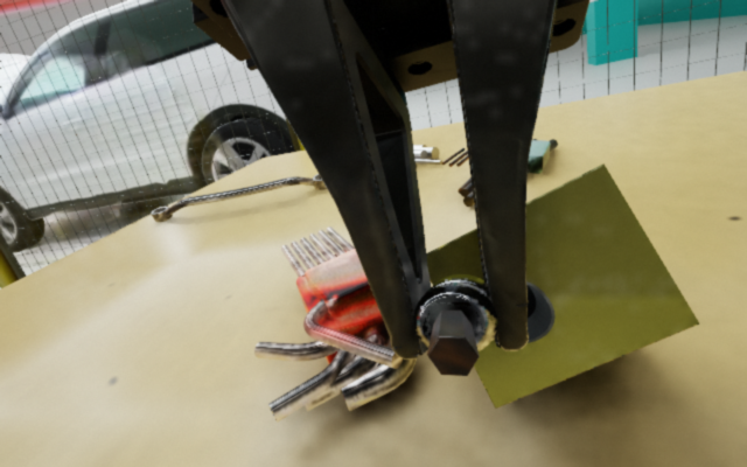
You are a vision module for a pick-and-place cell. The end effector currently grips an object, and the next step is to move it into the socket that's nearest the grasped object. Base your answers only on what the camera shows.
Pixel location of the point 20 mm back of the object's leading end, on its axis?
(459, 322)
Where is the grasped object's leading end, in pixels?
(463, 306)
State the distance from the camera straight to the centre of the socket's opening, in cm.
11.5 cm
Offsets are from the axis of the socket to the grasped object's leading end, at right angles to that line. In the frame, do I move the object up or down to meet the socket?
down
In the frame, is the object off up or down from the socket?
up
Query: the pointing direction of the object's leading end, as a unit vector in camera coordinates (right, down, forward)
[0.24, 0.02, 0.97]
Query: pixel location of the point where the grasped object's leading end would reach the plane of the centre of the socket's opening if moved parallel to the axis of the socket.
(464, 297)
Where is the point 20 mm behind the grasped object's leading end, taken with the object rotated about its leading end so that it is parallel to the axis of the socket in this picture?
(460, 321)
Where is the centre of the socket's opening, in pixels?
(515, 312)
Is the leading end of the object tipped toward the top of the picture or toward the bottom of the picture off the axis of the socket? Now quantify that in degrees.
0.8 degrees up
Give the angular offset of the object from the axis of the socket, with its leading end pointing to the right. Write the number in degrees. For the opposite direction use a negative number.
0.8
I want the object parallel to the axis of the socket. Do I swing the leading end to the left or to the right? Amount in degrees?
0.8 degrees left
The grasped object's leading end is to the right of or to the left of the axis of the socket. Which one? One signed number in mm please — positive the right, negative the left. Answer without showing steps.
-12.7
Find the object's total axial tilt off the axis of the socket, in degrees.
1.2
